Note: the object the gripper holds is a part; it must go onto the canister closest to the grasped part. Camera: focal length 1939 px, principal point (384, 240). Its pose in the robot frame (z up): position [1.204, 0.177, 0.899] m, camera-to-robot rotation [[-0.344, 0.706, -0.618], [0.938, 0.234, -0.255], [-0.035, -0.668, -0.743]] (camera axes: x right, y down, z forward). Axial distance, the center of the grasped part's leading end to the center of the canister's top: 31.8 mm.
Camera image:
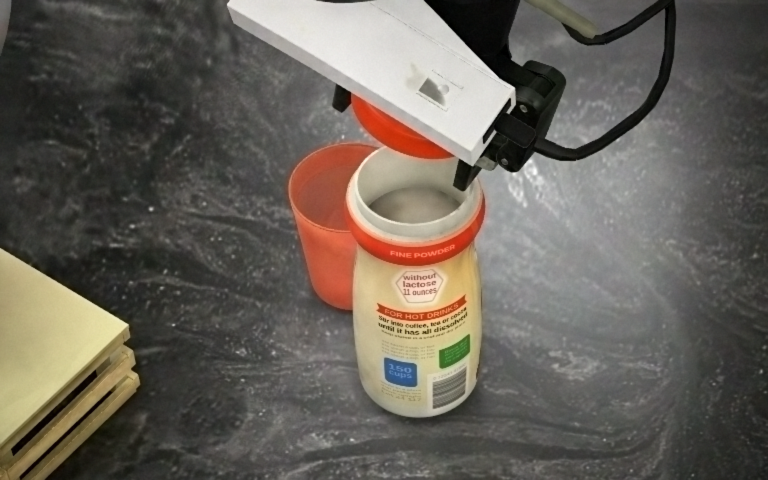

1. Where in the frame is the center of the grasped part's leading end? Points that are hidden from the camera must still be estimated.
(418, 108)
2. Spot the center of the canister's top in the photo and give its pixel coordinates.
(414, 181)
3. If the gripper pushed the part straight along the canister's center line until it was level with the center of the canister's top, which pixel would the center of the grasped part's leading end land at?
(419, 150)
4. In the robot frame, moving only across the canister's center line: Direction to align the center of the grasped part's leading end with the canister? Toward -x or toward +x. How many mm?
22.9 mm +x
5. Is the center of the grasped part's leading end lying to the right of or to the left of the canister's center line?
right
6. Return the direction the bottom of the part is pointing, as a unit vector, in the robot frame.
[0.10, -0.26, -0.96]
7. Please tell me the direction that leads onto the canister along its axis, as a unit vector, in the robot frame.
[0.00, 0.00, -1.00]
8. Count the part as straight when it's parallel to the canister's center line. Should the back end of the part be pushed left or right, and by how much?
Left, 16°
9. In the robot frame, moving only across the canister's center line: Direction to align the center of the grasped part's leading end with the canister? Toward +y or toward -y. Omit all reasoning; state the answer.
+y
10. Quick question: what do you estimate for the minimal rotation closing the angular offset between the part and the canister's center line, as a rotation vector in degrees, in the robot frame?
[15, 6, 0]
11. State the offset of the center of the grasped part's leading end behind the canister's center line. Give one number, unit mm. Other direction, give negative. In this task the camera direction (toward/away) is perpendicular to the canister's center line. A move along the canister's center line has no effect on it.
23.1
